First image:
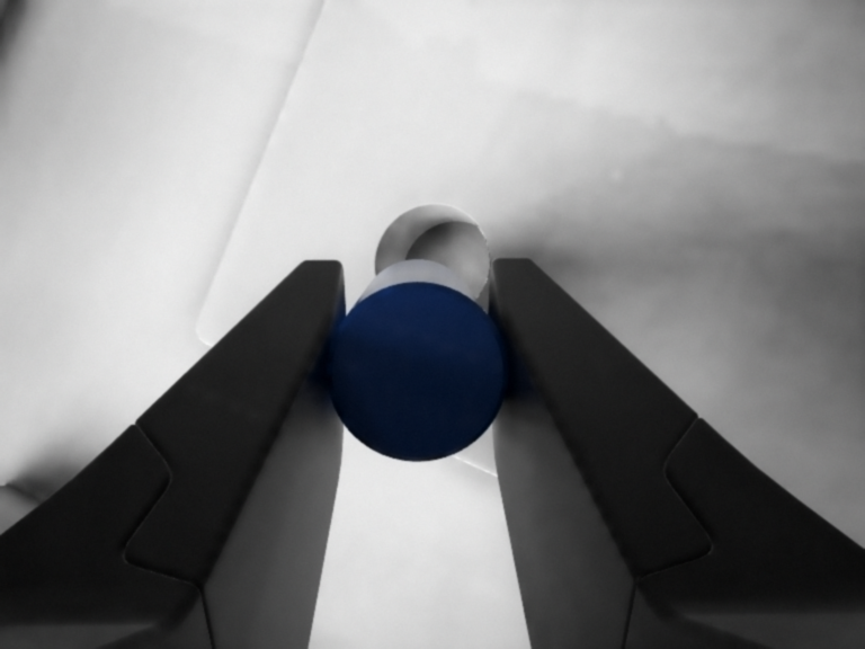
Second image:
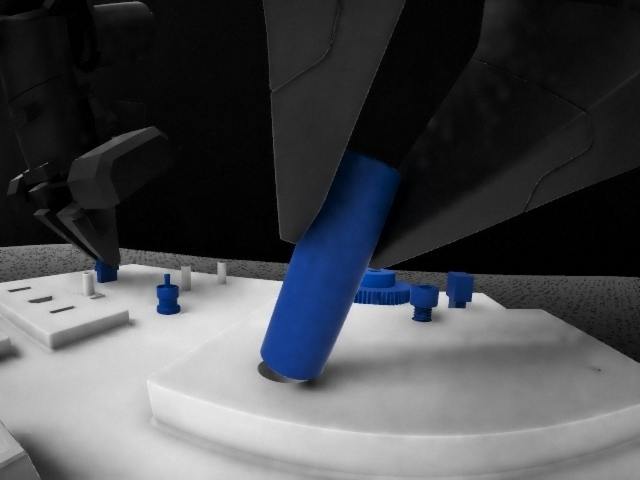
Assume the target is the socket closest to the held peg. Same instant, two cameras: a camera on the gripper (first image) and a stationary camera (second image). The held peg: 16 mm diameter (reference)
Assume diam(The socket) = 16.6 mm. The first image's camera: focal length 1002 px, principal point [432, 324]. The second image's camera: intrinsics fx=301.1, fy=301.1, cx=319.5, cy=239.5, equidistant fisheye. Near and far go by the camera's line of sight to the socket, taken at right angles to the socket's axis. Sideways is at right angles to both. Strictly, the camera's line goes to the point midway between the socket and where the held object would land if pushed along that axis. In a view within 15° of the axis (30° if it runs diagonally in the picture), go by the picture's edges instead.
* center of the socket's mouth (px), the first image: [431, 262]
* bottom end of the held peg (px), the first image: [417, 317]
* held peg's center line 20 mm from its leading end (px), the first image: [417, 334]
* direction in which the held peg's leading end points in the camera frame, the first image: [-0.02, -0.11, 0.99]
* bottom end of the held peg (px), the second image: [291, 360]
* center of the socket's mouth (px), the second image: [288, 367]
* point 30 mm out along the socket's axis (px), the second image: [290, 260]
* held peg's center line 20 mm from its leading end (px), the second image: [319, 288]
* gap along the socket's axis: 6.4 mm
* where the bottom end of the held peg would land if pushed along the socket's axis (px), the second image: [291, 382]
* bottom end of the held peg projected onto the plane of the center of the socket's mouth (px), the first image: [429, 321]

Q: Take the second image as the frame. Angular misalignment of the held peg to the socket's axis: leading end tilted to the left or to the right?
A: left

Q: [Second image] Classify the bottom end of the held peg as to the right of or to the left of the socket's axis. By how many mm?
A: 0.7 mm right

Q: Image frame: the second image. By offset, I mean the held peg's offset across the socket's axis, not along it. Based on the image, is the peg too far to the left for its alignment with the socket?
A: No

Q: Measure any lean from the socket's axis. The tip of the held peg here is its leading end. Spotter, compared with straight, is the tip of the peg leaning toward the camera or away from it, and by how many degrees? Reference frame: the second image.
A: Away from the camera, 9°

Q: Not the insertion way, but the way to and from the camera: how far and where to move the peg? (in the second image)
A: 8.4 mm farther from the camera

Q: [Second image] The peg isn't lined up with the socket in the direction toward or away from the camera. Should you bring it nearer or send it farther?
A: Farther
